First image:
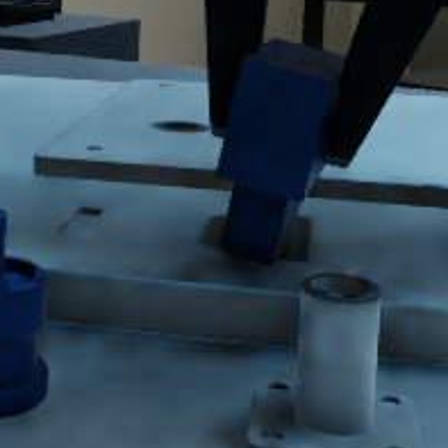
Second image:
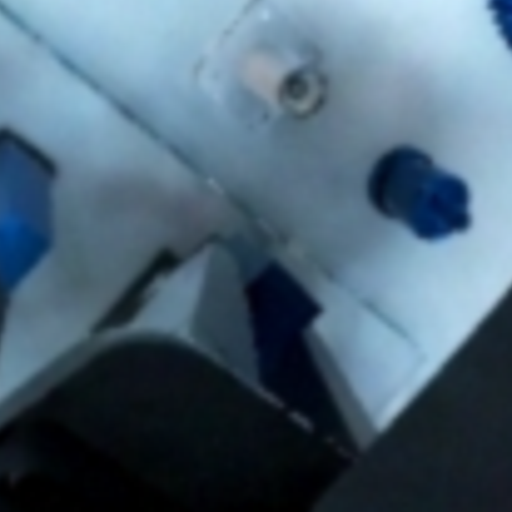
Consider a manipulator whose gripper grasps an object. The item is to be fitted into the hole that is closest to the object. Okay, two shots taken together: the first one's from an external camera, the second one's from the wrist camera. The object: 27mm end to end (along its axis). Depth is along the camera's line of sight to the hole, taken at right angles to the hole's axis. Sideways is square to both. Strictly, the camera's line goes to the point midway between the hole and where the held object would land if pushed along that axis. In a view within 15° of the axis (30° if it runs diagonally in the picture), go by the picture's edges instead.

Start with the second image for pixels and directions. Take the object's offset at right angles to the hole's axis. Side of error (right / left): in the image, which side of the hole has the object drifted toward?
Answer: Right
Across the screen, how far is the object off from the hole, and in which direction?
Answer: 10 mm to the right
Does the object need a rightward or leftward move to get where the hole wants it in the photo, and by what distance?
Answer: Leftward, 10 mm
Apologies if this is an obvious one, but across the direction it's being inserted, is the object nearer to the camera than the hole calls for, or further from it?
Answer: nearer
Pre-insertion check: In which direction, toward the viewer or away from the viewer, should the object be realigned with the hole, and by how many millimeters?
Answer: Away from the viewer, 3 mm
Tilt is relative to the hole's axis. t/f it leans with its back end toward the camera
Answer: true
